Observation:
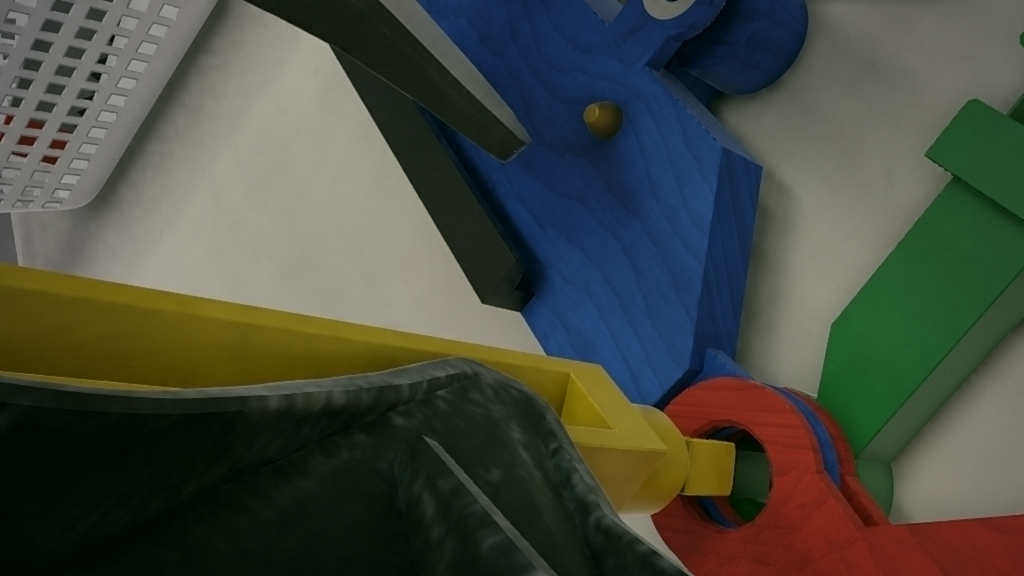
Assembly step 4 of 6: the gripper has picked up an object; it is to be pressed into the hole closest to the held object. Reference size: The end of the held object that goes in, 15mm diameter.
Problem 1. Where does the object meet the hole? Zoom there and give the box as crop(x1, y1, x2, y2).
crop(480, 236, 820, 576)
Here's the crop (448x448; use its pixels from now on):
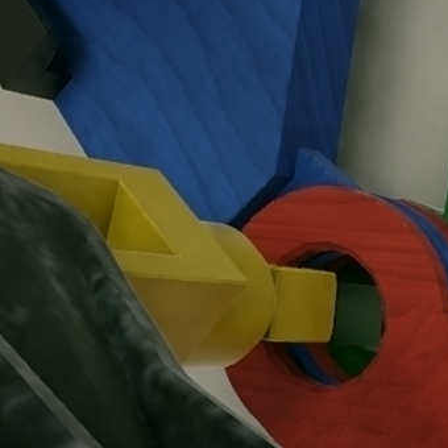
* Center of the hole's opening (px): (319, 316)
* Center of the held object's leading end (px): (296, 300)
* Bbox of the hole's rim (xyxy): [261, 245, 382, 388]
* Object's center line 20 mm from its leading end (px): (207, 294)
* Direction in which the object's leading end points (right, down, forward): [0.70, 0.16, 0.70]
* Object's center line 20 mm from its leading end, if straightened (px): (207, 293)
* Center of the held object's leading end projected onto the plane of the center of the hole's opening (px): (308, 301)
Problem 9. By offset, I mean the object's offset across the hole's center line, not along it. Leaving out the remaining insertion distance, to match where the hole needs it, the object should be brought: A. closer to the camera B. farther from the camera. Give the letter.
A
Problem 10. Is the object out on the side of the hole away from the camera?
Yes
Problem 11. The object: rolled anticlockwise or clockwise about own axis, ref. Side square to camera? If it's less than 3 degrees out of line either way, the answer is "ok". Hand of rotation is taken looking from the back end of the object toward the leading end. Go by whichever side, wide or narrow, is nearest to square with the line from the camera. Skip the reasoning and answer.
Clockwise
